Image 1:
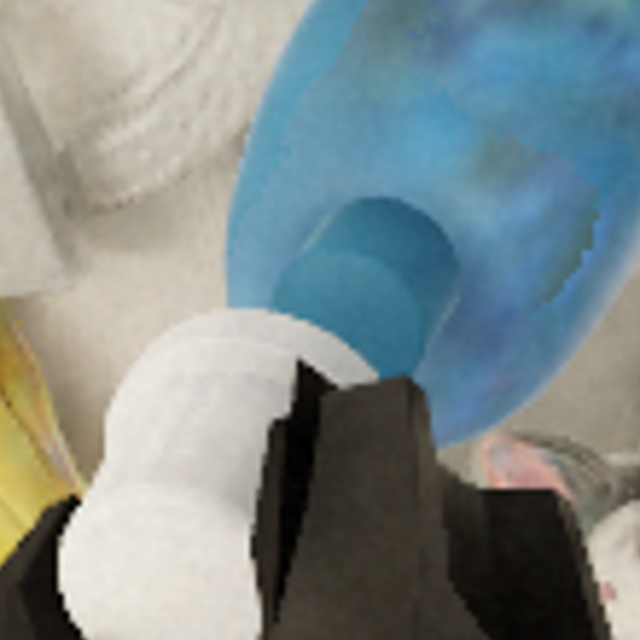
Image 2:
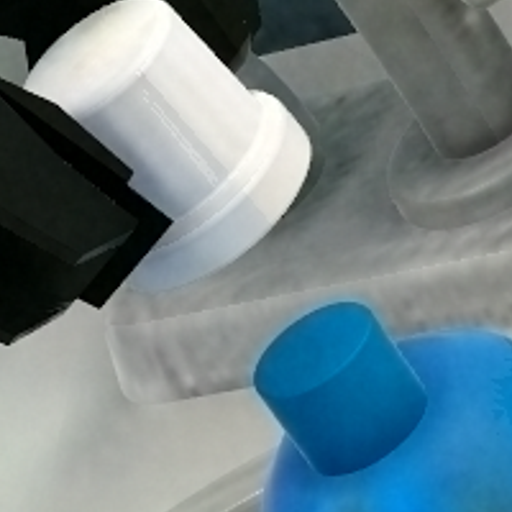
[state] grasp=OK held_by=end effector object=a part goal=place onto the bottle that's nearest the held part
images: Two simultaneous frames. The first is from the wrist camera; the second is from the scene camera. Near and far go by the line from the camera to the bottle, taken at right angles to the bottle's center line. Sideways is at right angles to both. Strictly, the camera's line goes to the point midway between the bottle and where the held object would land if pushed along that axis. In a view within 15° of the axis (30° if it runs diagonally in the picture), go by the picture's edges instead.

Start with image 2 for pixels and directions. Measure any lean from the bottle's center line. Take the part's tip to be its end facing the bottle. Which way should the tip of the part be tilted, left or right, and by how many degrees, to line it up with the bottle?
Left, 4 degrees
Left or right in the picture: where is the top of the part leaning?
Left
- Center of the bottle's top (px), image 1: (345, 326)
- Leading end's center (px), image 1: (265, 439)
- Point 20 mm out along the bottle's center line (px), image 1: (270, 433)
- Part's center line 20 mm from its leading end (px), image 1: (192, 574)
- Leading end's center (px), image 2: (217, 209)
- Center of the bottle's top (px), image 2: (311, 347)
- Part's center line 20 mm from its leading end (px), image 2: (108, 80)
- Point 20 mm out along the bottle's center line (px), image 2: (217, 215)
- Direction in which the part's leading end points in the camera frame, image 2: [0.56, 0.69, 0.46]
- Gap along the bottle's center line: 20.3 mm
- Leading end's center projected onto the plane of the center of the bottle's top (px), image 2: (312, 344)
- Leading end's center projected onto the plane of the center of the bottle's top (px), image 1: (341, 330)
